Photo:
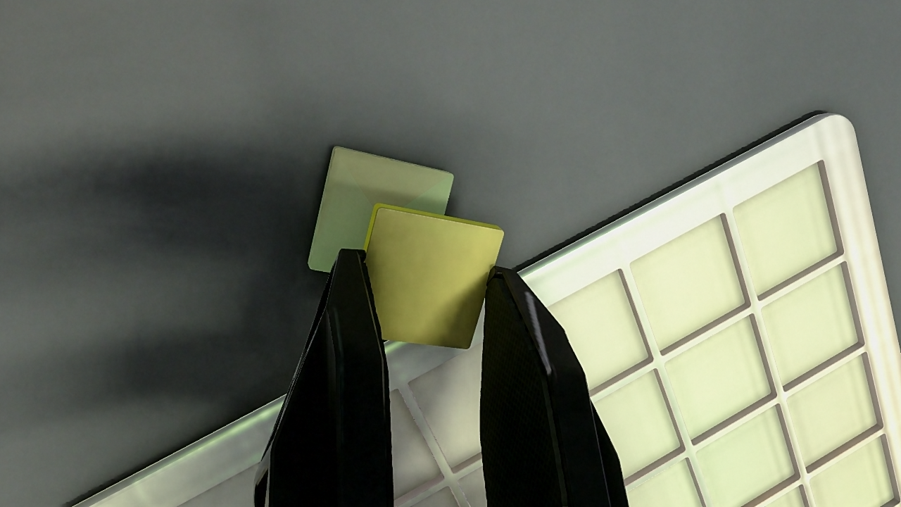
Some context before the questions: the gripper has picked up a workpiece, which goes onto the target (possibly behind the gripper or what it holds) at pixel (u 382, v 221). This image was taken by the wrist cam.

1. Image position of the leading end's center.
[422, 276]

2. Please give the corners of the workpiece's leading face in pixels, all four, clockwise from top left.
[374, 202], [499, 225], [464, 343], [343, 328]

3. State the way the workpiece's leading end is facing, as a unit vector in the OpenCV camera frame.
[-0.30, -0.33, 0.89]

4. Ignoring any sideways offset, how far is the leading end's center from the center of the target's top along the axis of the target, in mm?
15.1 mm

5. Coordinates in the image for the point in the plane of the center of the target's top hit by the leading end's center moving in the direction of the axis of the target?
[405, 257]

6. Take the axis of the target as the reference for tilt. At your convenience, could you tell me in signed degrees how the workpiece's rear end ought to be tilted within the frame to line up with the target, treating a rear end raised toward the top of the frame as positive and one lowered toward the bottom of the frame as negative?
+5.2°

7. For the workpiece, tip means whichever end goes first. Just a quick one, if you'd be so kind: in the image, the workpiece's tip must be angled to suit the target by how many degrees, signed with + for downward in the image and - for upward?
+5.2°

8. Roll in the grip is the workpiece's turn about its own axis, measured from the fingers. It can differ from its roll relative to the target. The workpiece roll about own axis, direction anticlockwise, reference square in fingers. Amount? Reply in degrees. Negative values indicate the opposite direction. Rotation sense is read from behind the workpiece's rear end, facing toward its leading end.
-0.2

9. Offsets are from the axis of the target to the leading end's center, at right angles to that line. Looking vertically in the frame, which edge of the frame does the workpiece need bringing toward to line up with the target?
The top edge

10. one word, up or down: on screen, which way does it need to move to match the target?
up

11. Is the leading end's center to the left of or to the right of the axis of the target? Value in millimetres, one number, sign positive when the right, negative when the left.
5.0

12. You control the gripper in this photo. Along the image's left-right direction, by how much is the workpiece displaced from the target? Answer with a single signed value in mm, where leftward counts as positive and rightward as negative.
-5.0 mm
